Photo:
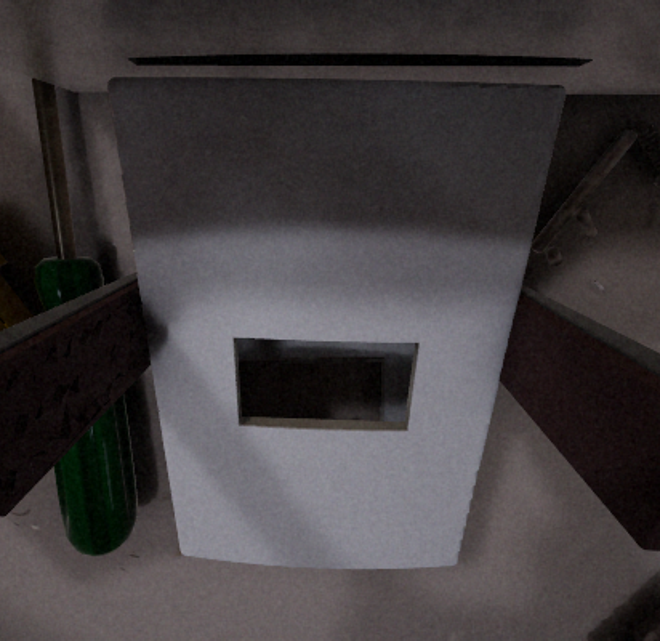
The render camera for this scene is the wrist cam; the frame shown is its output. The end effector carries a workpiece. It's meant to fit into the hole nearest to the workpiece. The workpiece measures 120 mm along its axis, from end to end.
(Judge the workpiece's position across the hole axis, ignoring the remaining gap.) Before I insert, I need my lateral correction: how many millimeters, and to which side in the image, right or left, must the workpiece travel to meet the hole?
3.7 mm, right

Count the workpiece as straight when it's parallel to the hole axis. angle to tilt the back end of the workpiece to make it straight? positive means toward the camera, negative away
+3°

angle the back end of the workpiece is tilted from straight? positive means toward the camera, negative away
-3°

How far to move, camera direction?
2.4 mm away from the camera.

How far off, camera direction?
2.4 mm too close to the camera.
